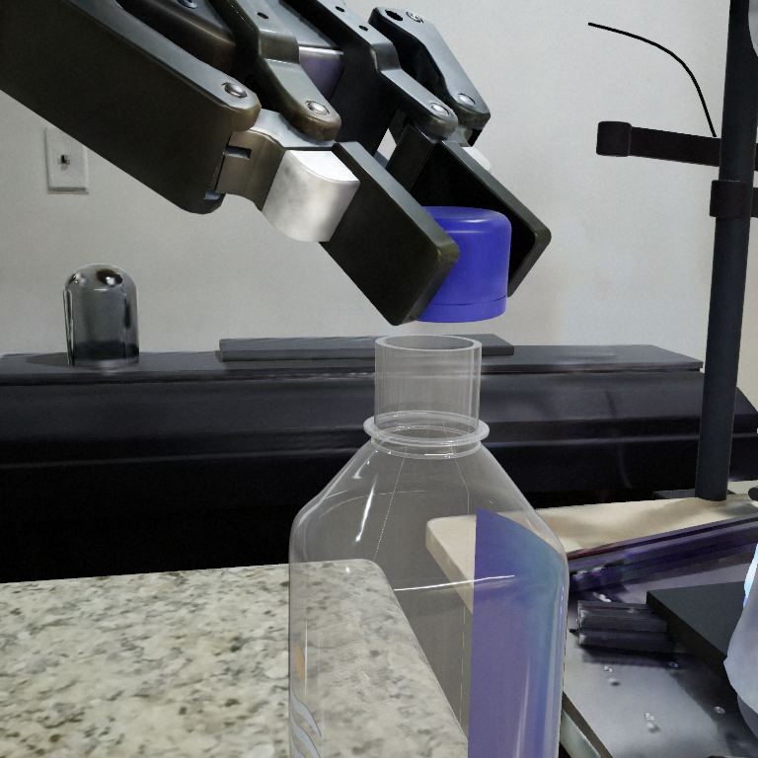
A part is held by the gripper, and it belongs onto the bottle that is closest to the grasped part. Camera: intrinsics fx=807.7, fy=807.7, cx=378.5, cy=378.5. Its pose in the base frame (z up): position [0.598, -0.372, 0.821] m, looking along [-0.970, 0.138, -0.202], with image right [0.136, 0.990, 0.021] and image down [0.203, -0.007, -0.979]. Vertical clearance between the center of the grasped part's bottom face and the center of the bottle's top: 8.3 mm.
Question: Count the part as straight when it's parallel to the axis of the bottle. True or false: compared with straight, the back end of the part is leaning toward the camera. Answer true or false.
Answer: true

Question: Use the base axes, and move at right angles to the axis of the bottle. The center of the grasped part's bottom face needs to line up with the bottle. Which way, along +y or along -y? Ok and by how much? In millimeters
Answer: 3 mm -y

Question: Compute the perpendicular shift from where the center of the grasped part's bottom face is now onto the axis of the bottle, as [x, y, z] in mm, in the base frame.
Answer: [-0.6, -2.8, 0.0]

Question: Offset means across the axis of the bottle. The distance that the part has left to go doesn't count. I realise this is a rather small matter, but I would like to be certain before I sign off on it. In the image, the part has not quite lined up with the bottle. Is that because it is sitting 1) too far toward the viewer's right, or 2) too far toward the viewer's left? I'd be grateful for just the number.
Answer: 1

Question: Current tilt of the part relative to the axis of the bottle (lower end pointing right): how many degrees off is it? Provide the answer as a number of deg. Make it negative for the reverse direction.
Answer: +0.2

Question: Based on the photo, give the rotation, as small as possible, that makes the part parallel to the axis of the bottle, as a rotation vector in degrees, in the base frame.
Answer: [-2, -7, 0]

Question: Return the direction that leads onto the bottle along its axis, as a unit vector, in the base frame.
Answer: [0.00, 0.00, -1.00]

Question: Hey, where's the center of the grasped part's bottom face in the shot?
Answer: [441, 307]

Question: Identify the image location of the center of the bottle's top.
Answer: [428, 342]

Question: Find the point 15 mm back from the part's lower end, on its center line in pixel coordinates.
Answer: [444, 243]

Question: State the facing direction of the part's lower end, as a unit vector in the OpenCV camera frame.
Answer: [-0.01, 0.95, 0.32]

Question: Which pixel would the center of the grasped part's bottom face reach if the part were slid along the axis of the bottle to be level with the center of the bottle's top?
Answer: [440, 342]

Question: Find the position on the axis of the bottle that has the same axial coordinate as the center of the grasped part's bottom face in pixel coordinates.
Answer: [429, 307]

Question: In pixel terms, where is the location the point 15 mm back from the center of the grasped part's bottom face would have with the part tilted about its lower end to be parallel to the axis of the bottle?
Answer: [444, 243]
